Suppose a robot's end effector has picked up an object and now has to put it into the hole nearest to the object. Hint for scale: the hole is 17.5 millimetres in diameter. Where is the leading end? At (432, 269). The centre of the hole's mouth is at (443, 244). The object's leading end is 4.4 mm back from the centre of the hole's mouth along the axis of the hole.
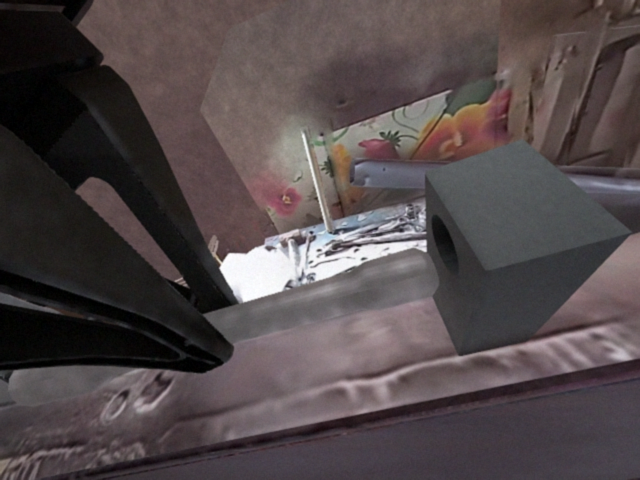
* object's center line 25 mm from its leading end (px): (349, 292)
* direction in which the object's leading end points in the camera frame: [0.94, -0.30, -0.17]
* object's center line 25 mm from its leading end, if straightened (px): (349, 291)
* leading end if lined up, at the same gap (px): (427, 249)
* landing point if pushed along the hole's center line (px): (447, 264)

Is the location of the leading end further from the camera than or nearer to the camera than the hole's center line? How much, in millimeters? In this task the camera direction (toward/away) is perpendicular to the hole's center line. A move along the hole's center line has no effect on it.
3.5 mm further

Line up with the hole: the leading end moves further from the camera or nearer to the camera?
nearer
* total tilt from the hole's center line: 0°
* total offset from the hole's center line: 6.6 mm
